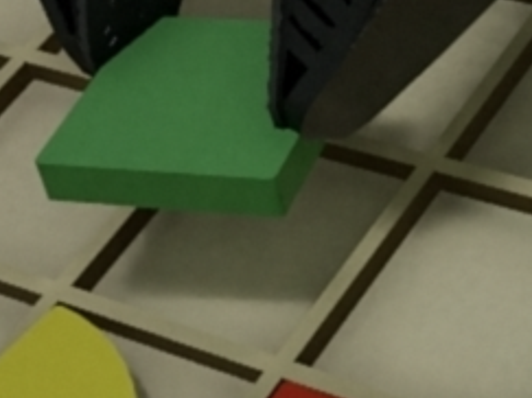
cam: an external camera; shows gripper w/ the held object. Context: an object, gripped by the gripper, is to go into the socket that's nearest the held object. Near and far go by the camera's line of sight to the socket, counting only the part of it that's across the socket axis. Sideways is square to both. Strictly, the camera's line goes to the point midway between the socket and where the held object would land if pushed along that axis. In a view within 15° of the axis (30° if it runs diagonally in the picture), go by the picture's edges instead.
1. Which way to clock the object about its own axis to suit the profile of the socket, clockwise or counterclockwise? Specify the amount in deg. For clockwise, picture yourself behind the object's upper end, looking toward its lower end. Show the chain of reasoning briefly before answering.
Across its lower end, its midline runs from [99, 122] to [329, 136]
Matched to the socket, that would run from [117, 102] to [313, 157]
So it's rolled about 16° counterclockwise
Answer: clockwise, 16 degrees
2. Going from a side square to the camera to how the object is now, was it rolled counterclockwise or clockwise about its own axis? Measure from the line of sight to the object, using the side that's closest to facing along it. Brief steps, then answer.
Across its lower end, its midline runs from [99, 122] to [329, 136]
Square to the camera, that would run from [88, 163] to [334, 95]
So it's rolled about 32° clockwise
Answer: clockwise
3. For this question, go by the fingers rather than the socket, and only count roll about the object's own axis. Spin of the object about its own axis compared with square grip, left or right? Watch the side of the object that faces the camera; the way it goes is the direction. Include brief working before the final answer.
Across its lower end, its midline runs from [99, 122] to [329, 136]
Square in the fingers, that would run from [121, 99] to [309, 160]
So it's rolled about 18° right
Answer: right
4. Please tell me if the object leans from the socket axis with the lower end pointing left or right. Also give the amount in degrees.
left, 7 degrees
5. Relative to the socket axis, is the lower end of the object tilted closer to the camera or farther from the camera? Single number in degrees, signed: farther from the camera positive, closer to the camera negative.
-5
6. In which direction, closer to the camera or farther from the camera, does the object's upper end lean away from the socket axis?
farther
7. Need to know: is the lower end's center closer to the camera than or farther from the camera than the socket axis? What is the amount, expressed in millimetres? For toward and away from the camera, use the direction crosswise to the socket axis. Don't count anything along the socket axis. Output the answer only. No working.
farther, 1.8 mm
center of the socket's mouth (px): [244, 226]
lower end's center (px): [212, 129]
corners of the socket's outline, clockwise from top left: [216, 110], [418, 166], [276, 358], [68, 286]
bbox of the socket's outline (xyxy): [68, 110, 418, 358]
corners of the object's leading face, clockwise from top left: [150, 51], [371, 62], [284, 218], [45, 200]
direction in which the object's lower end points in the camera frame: [0.15, 0.80, 0.58]
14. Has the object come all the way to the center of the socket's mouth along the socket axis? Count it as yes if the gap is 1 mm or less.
no
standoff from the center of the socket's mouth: 12.8 mm
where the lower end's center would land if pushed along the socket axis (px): [249, 211]
